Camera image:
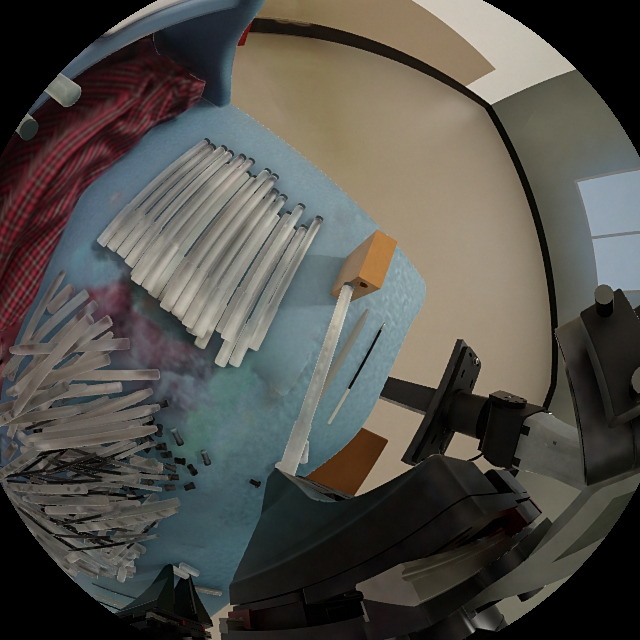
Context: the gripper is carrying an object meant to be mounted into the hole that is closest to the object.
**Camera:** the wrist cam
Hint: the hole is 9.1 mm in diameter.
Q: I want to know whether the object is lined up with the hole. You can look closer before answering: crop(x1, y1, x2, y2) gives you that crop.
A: crop(290, 250, 390, 350)
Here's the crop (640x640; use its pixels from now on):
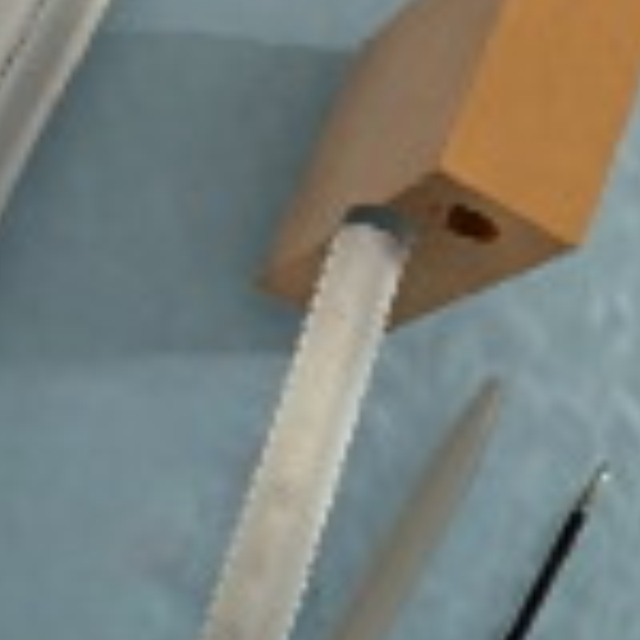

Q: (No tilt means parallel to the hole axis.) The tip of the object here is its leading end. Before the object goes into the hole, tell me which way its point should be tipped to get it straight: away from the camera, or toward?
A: Toward

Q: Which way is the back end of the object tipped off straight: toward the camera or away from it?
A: The back end is tipped toward the camera.

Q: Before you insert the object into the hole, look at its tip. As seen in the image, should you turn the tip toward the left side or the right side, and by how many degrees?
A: The right side, 5 degrees

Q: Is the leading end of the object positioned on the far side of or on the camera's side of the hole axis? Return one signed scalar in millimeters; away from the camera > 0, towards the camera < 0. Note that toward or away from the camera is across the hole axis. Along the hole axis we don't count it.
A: -6.2

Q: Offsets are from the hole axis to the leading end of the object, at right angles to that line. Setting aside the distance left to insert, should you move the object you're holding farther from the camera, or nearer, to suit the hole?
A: Farther

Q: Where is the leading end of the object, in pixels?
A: [378, 220]

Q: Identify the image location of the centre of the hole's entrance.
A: [464, 221]

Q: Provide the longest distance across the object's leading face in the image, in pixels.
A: 72 px

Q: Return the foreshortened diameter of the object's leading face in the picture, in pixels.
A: 41 px

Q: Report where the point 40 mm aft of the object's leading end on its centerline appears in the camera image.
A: [283, 519]

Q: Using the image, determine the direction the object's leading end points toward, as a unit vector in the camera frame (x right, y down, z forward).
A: [0.30, -0.85, 0.42]

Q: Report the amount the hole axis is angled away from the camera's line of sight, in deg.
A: 67 deg

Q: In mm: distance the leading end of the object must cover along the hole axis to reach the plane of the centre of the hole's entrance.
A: 6.8 mm

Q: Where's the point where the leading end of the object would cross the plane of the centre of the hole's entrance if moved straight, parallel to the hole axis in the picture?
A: [398, 172]

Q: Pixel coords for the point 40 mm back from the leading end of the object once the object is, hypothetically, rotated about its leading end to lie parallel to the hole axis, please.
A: [245, 530]
